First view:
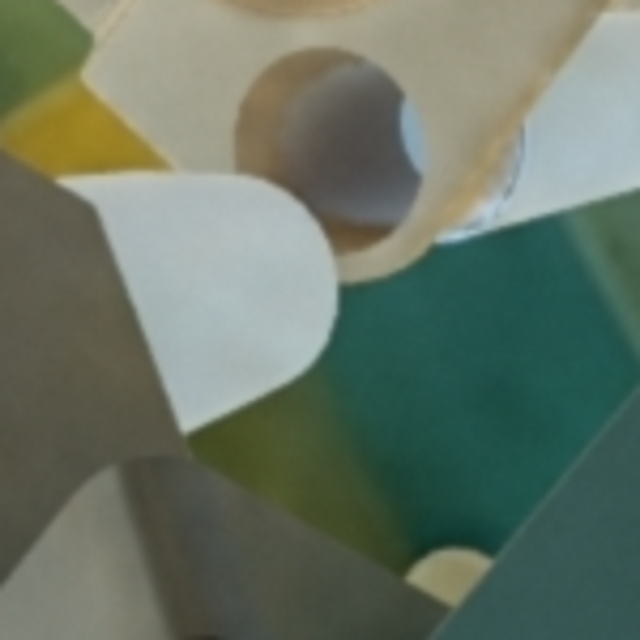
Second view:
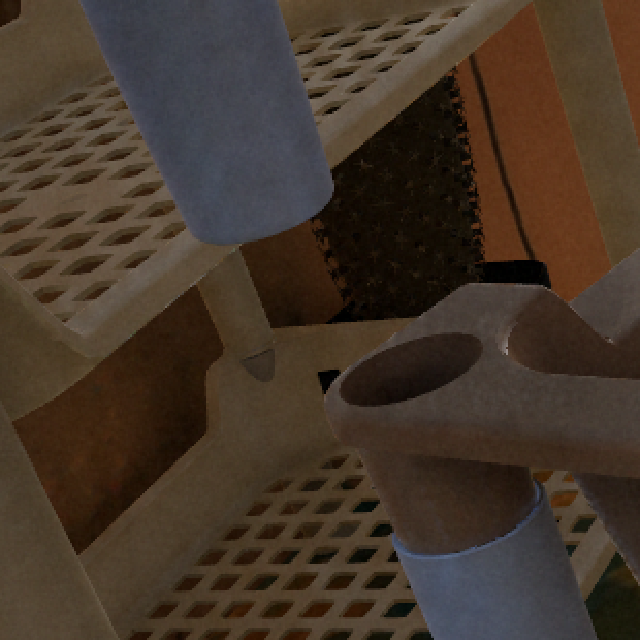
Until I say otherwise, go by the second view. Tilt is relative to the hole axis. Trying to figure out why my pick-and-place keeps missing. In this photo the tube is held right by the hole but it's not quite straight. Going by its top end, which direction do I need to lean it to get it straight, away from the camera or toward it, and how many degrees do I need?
Away from the camera, 4.9°
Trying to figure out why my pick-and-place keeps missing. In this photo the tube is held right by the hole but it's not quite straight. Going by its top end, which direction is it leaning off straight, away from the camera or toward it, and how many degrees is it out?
Toward the camera, 4.9°
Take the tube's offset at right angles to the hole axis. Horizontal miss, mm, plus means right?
-8 mm
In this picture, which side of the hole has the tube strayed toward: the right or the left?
It has strayed toward the left.
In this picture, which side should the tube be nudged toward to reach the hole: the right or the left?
It should be nudged toward the right.
